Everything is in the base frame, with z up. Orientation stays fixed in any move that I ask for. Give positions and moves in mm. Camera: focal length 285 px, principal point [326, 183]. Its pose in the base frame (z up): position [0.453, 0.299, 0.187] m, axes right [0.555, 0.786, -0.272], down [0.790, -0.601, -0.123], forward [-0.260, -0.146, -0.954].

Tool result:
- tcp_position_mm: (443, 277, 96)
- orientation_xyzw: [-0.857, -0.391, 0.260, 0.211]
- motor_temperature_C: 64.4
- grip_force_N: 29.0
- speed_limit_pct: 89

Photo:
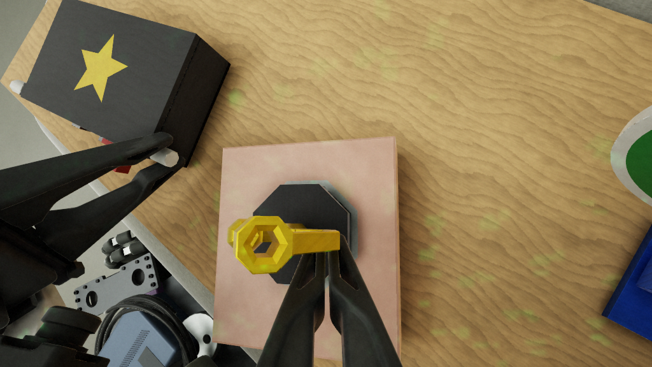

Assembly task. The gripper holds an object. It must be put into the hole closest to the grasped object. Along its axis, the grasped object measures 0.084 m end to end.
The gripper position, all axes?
(443, 277, 96)
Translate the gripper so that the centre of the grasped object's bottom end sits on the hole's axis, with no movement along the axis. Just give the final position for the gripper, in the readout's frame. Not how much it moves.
(443, 277, 96)
